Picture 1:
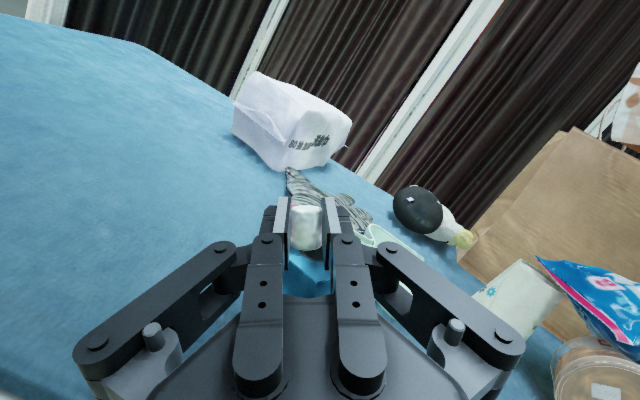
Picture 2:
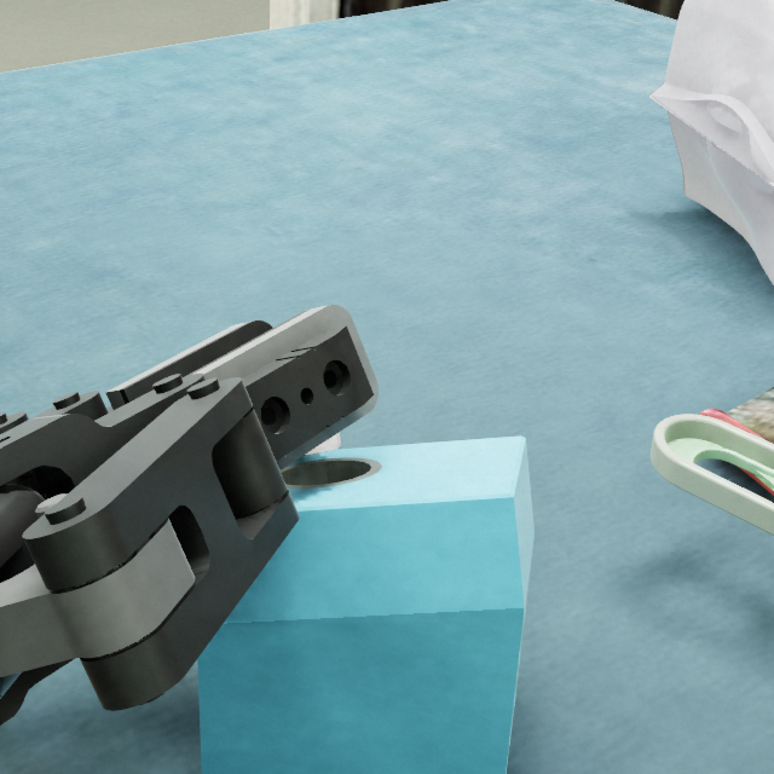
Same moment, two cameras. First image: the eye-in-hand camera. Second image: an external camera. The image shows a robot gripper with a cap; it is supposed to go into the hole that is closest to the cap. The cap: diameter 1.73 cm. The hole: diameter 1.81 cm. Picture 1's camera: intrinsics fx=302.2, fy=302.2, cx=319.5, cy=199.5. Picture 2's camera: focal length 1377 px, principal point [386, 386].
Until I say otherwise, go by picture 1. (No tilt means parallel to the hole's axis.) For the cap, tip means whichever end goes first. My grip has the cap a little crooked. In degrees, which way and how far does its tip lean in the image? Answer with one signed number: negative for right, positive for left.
-9°
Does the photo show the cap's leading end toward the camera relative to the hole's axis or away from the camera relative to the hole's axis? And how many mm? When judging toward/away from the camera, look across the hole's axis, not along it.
toward, 1 mm
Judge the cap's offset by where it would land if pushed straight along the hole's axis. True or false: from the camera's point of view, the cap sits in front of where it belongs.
True
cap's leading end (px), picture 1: [306, 245]
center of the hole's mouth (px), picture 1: [318, 252]
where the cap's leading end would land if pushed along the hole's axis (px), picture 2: [298, 468]
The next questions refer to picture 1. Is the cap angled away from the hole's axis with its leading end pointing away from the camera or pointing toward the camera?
toward
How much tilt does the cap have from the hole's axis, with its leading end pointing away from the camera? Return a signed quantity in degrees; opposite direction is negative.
-5
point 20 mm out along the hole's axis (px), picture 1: [325, 219]
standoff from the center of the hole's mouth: 3 mm
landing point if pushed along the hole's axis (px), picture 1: [305, 250]
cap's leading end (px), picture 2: [296, 454]
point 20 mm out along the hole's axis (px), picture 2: [311, 370]
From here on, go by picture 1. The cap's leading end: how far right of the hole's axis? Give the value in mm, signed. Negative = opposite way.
-7
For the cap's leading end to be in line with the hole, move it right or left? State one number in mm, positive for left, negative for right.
-7
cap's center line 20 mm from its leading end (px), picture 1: [306, 210]
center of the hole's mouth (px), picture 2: [323, 472]
